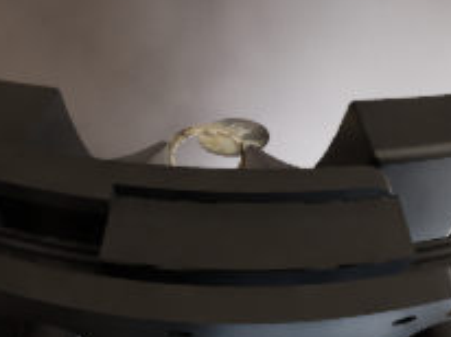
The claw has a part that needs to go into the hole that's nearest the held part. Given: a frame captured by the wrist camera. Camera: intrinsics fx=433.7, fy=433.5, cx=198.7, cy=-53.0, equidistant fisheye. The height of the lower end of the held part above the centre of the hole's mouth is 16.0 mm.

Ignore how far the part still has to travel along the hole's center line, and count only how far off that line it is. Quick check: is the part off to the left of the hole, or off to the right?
It's off to the left.

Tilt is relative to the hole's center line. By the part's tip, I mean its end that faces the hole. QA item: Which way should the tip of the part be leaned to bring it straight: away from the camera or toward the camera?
The tip should be leaned 19° toward the camera.

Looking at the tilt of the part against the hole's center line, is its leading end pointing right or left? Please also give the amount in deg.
0°

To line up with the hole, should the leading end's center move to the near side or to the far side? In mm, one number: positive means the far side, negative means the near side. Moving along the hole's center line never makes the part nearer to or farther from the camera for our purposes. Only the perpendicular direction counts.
12.2

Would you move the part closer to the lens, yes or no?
No
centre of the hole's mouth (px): x=233, y=138
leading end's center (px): x=207, y=155
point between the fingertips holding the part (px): x=205, y=152
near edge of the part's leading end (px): x=207, y=123
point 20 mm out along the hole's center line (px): x=233, y=179
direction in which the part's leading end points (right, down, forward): [0.05, -0.20, 0.98]
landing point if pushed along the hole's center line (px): x=208, y=122
